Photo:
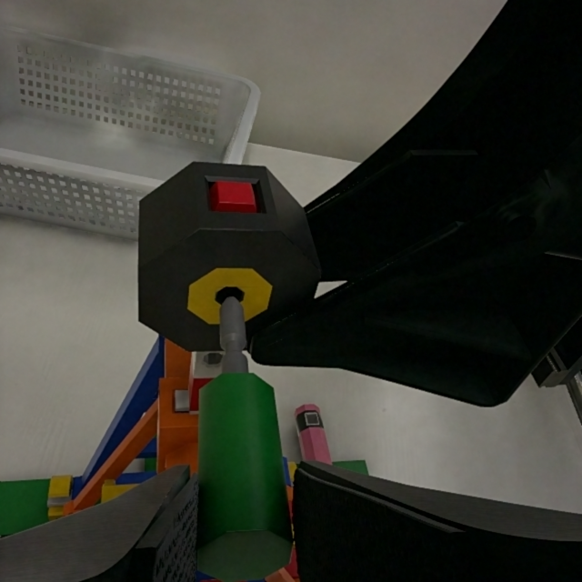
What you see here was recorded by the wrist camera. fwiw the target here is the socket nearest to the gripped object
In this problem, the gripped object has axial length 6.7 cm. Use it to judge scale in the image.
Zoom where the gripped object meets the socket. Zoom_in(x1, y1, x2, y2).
zoom_in(120, 200, 330, 410)
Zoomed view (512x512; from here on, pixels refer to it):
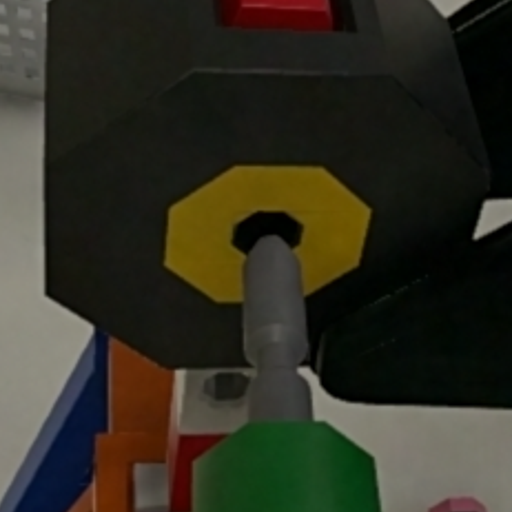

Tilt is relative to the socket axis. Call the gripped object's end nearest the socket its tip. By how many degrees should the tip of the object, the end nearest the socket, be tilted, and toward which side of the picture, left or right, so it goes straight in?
2.9° to the left

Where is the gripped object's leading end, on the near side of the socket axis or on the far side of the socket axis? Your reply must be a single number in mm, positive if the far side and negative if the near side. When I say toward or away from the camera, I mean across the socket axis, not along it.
-6.6

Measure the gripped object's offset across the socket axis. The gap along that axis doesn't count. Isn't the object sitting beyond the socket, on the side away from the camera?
No

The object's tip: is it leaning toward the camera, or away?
away

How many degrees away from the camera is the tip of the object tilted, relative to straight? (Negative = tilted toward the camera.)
11.2°

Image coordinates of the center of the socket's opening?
x=267, y=236

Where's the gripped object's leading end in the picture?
x=270, y=245

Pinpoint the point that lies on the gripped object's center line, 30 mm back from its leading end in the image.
x=281, y=454

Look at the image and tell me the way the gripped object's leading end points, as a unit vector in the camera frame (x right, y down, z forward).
[-0.12, -0.59, 0.80]

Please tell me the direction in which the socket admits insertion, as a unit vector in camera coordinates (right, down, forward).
[-0.18, -0.73, 0.66]

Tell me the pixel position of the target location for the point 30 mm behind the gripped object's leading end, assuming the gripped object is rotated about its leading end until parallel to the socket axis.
x=305, y=493

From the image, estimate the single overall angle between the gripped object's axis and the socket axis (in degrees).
11.5 deg
